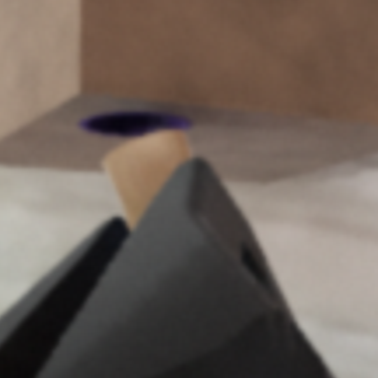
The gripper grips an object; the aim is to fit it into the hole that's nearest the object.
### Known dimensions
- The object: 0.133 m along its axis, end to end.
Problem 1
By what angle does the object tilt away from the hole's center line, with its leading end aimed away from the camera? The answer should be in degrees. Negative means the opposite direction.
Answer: 3.8
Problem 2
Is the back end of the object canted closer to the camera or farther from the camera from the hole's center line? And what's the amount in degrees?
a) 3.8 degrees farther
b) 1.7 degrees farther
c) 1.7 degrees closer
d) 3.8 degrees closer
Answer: d
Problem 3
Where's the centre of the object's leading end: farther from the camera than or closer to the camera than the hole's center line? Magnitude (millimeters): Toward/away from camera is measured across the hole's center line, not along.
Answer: Hard to tell from this view: somewhere between 11 mm closer and 1 mm closer. A closer look or another angle would help.
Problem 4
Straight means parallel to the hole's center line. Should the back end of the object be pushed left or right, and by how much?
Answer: Left, 19.4°
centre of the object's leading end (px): (144,147)
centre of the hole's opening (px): (135,124)
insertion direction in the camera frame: [-0.02, -0.95, 0.30]
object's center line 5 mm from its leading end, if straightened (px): (144,184)
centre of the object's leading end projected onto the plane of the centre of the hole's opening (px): (144,112)
